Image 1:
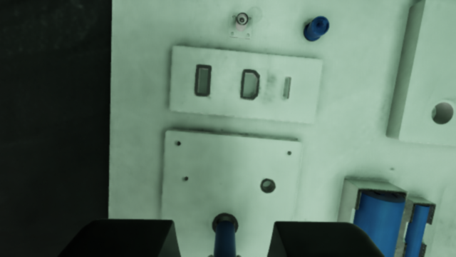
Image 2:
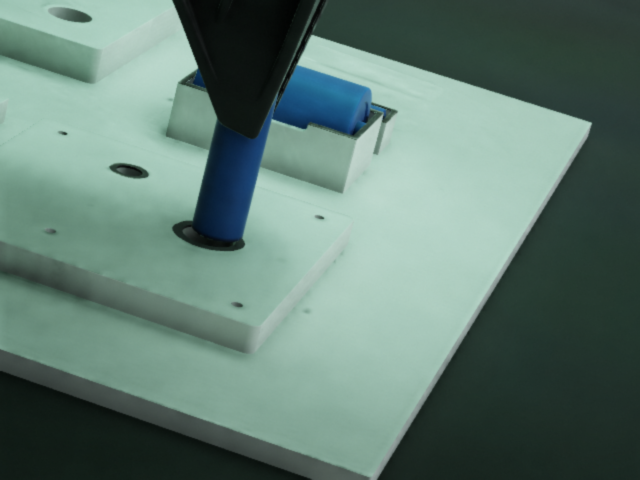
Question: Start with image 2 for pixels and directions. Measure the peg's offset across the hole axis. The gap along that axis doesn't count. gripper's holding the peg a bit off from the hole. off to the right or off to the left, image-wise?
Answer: to the right

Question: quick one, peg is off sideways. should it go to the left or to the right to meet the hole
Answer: to the left
